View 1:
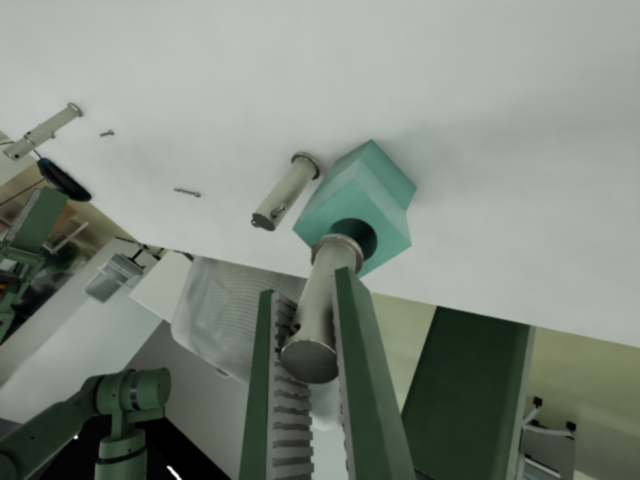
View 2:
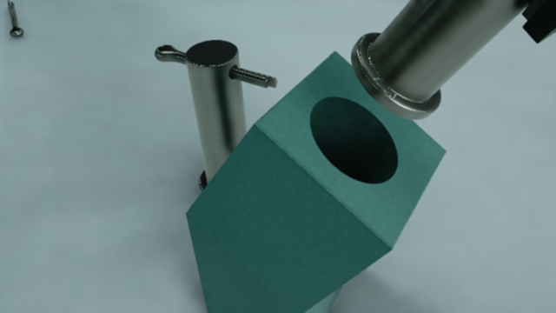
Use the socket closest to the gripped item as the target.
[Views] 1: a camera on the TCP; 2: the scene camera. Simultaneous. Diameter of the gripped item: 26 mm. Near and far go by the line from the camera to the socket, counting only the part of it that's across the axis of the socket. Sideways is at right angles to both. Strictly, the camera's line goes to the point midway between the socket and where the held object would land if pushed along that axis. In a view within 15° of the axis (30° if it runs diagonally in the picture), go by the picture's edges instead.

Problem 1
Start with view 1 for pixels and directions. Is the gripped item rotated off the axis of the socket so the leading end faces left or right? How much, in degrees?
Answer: right, 0.3 degrees
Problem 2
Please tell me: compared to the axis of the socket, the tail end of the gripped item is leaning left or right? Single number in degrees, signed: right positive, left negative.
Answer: -0.3
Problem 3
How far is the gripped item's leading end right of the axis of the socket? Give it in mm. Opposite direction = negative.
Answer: -6
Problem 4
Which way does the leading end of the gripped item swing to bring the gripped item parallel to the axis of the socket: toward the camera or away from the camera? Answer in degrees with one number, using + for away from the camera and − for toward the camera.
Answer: -0.5
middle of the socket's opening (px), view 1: x=351, y=241
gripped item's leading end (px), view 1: x=336, y=256
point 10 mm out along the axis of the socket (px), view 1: x=349, y=250
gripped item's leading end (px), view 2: x=392, y=79
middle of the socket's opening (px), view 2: x=355, y=138
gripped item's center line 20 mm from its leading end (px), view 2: x=446, y=23
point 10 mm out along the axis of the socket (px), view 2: x=377, y=116
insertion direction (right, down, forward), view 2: [-0.47, 0.55, 0.69]
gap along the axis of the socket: 18 mm
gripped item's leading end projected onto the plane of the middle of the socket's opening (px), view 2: x=351, y=122
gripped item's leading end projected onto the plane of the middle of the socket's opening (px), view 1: x=341, y=239
